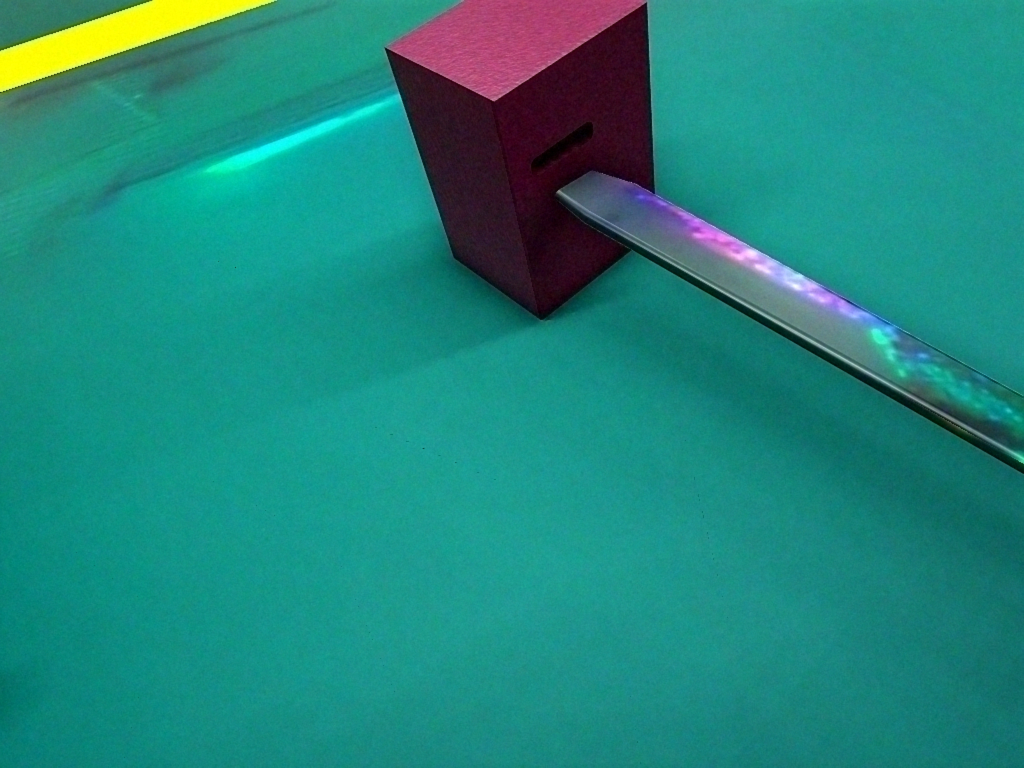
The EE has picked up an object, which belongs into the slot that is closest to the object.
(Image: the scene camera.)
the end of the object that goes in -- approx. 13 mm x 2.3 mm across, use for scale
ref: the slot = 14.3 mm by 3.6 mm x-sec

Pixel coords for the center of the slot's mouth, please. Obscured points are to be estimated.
(562, 149)
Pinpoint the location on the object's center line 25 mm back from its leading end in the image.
(692, 249)
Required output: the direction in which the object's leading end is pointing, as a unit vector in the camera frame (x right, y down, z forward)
[-0.70, -0.54, 0.48]
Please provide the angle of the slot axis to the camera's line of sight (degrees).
50°
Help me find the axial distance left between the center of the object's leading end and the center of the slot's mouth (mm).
2.8 mm
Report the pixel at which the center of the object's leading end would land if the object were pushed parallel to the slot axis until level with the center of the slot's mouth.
(563, 178)
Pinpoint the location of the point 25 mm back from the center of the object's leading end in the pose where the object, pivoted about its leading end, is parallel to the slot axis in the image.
(687, 245)
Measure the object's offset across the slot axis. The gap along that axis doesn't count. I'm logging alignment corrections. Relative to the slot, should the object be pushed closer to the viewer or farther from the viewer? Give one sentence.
It should be pushed closer to the viewer.
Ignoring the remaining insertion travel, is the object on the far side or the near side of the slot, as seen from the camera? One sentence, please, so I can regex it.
It is on the far side.
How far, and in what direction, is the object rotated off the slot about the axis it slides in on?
10 degrees clockwise
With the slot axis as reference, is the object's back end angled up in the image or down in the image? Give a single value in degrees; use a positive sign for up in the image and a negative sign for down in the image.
-1
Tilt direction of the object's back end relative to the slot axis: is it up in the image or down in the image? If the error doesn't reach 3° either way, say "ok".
ok
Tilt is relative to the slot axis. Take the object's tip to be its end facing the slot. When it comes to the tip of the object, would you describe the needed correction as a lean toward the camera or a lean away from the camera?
Away
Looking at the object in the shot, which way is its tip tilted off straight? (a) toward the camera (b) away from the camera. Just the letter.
a
